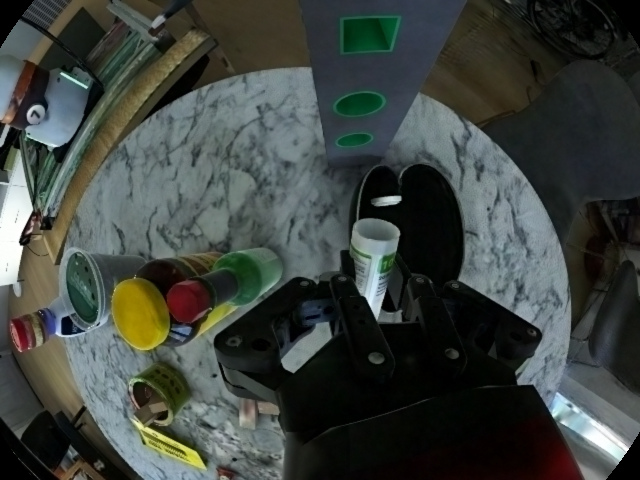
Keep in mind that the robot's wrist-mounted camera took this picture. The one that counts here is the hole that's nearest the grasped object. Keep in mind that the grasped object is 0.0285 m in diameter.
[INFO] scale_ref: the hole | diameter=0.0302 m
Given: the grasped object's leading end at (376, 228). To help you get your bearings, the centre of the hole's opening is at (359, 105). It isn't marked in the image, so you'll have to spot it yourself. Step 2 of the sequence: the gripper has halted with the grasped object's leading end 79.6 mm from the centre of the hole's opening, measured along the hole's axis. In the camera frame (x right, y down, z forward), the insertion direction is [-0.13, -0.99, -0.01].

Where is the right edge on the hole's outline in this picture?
(382, 101)
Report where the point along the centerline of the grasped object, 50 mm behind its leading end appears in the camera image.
(364, 292)
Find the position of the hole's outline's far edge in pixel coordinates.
(361, 114)
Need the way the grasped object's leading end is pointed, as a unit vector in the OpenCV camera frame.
[0.05, -0.85, -0.52]
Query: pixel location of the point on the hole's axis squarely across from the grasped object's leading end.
(381, 228)
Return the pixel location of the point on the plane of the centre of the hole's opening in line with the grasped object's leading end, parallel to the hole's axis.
(355, 106)
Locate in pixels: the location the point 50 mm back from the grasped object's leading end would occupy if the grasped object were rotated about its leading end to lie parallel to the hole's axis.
(385, 310)
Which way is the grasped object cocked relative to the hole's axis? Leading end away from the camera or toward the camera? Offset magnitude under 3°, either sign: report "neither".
toward
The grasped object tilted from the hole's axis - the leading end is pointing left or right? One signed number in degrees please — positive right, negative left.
16
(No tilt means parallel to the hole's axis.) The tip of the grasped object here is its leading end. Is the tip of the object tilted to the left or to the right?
The tip is tilted to the right.
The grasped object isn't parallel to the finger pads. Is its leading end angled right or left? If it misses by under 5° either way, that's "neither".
neither
